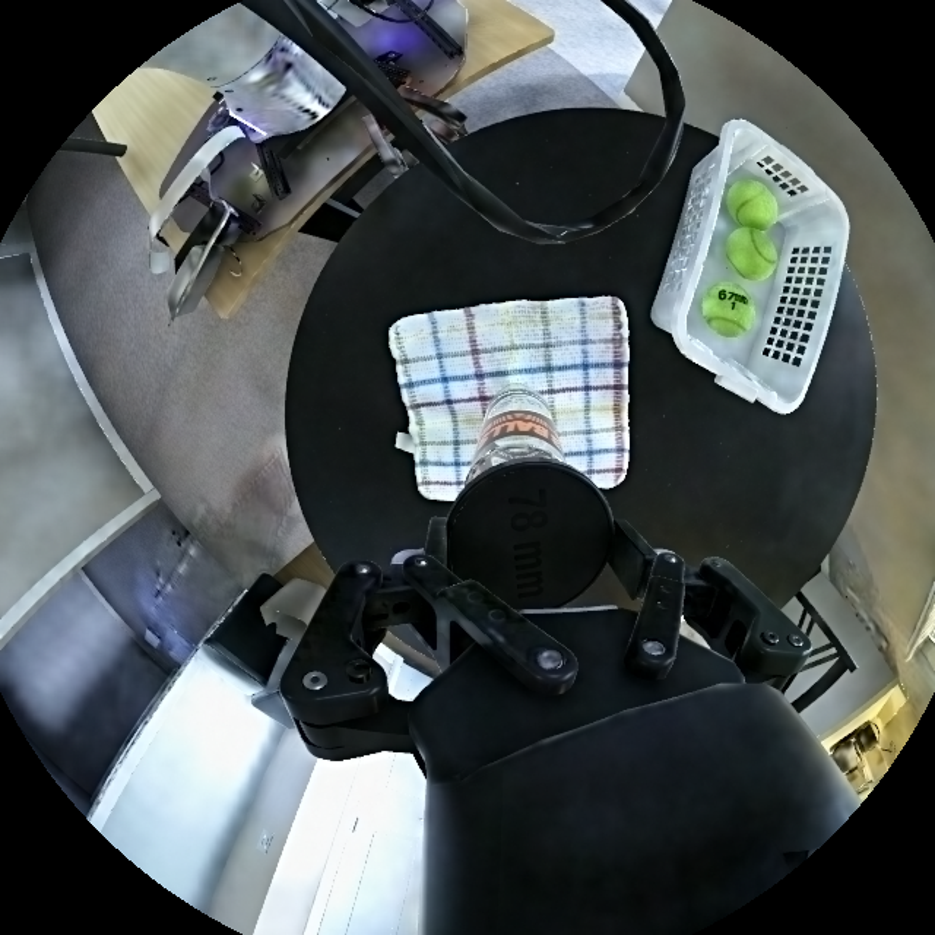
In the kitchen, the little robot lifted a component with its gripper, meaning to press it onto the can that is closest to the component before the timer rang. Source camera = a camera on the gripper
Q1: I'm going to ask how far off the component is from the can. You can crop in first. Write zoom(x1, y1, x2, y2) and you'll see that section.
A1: zoom(360, 330, 720, 690)
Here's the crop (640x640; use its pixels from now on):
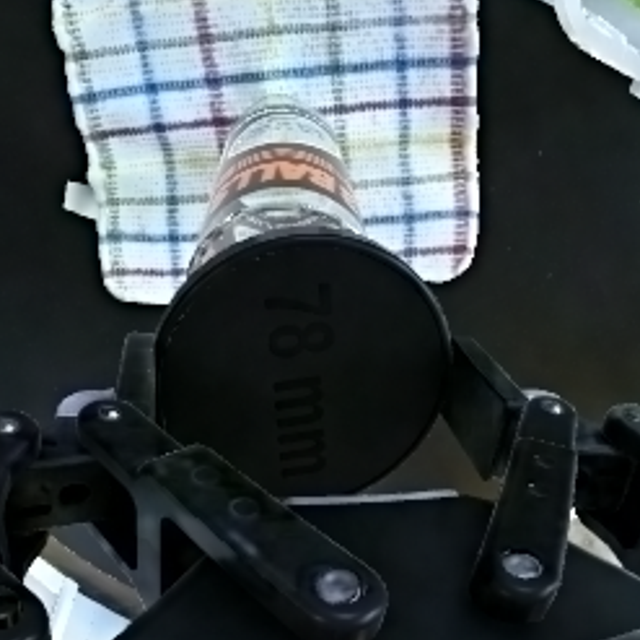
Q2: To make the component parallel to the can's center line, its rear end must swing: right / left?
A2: left
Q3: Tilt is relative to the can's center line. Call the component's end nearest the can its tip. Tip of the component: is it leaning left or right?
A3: Left.
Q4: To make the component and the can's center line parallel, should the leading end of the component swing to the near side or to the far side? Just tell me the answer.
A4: near side
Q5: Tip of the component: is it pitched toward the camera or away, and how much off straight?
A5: Away, 9.2°
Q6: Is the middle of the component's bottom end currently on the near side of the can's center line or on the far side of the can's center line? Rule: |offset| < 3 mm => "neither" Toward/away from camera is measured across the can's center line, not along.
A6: near side
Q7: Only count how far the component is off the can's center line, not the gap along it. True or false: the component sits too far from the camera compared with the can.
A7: False
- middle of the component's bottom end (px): (300, 372)
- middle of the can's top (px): (283, 297)
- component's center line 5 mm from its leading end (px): (303, 381)
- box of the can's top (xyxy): [184, 203, 382, 378]
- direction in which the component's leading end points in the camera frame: [-0.01, -0.26, 0.96]
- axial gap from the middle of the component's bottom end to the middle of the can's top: 72.3 mm
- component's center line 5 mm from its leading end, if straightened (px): (300, 384)
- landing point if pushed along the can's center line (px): (295, 252)
